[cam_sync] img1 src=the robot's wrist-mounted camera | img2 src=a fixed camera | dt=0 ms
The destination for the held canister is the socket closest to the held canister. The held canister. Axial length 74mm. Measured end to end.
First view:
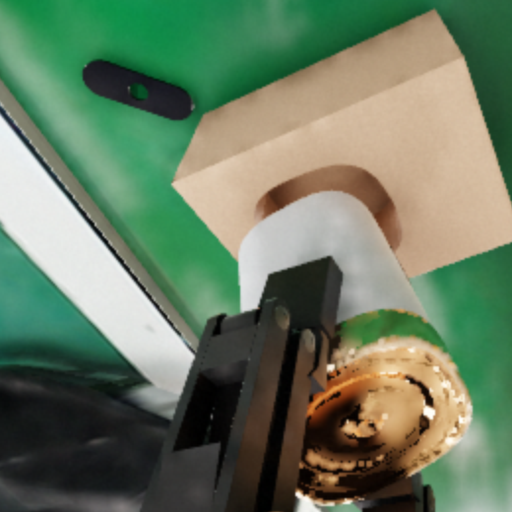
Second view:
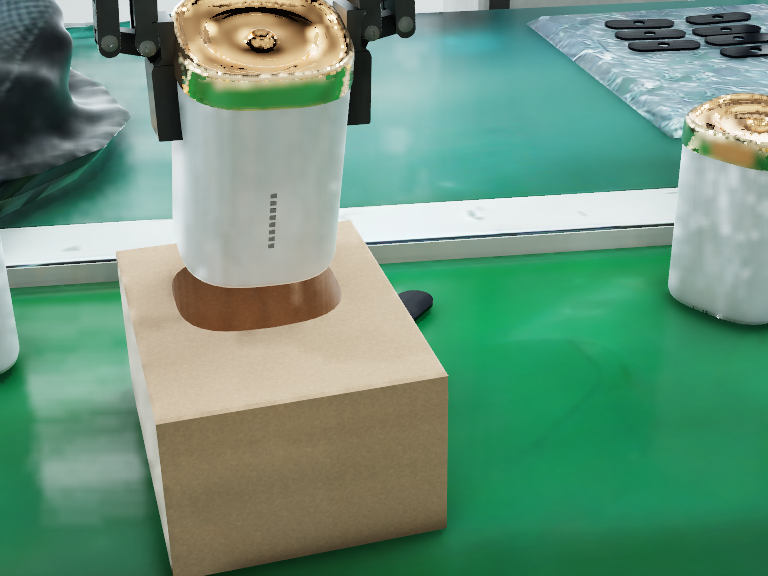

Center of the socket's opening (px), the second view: [256, 288]
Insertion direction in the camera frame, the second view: [0.01, 0.88, 0.47]
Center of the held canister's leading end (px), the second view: [253, 238]
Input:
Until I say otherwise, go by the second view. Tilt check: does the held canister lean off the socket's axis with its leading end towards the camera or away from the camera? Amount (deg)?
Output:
Away, 13°
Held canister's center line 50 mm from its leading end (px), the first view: [347, 356]
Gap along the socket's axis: 15.0 mm
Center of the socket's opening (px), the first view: [330, 227]
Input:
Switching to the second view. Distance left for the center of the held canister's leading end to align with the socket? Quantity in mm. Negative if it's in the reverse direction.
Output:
0.3
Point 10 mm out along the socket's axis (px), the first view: [330, 244]
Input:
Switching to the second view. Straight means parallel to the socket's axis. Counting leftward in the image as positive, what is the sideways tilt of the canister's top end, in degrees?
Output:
-5°
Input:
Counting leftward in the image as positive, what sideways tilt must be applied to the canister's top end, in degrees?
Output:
5°
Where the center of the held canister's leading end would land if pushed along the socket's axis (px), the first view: [318, 229]
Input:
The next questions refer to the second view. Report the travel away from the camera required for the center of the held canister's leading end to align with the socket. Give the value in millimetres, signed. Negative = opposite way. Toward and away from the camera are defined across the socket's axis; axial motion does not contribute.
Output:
-4.8
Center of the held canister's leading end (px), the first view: [317, 256]
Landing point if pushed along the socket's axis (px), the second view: [256, 281]
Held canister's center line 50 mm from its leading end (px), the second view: [258, 104]
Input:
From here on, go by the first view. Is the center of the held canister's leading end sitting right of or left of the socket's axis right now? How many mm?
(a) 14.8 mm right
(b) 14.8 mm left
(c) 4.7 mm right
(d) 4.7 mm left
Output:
d
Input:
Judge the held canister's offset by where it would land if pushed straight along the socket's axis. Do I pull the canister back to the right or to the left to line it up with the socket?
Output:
right
